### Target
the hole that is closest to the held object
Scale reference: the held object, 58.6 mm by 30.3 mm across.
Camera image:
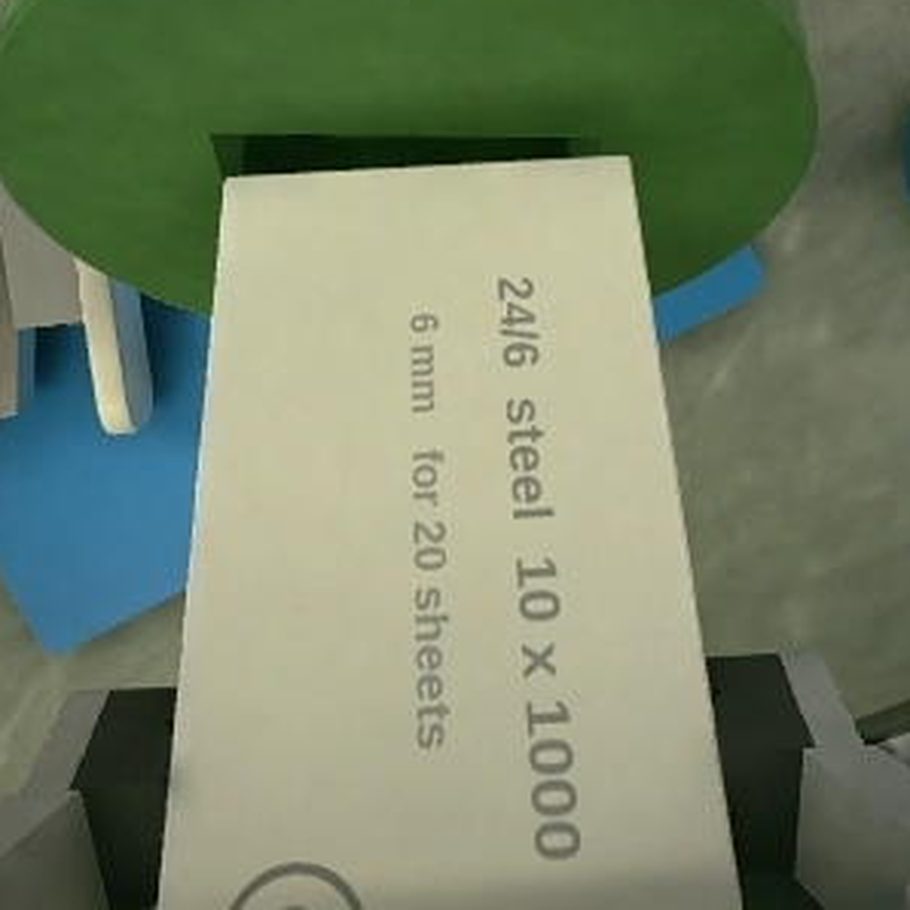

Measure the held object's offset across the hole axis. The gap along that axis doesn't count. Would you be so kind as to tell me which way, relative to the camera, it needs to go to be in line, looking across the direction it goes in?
Away from the camera
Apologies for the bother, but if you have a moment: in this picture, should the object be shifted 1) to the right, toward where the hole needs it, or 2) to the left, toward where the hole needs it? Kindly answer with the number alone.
2
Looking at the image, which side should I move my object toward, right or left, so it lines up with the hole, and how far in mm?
Left, 4 mm
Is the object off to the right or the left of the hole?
It's off to the right.
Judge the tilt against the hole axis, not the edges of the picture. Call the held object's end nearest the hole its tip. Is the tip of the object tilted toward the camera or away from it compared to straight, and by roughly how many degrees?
Away from the camera, 5.8°
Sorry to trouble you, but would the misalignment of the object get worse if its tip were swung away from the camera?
Yes
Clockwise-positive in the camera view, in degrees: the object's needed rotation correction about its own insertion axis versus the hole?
5.1°
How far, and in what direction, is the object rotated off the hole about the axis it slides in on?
5.1 degrees counterclockwise
